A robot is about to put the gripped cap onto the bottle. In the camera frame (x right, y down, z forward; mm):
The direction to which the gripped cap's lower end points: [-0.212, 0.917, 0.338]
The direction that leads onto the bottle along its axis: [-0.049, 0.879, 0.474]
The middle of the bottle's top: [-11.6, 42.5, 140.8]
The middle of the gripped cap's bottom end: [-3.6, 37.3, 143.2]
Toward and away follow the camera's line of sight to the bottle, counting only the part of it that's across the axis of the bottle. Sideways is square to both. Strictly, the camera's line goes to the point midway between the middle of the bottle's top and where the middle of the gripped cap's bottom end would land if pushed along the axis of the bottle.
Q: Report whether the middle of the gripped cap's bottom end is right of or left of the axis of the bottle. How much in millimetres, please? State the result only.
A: Right, 7.9 mm
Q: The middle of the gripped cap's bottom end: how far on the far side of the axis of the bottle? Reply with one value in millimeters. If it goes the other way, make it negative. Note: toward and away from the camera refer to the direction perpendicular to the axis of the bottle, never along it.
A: 4.4
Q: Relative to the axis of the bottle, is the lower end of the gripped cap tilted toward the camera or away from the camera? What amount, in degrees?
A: Toward, 8°
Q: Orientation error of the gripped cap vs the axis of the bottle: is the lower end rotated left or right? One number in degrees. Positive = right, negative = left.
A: -10
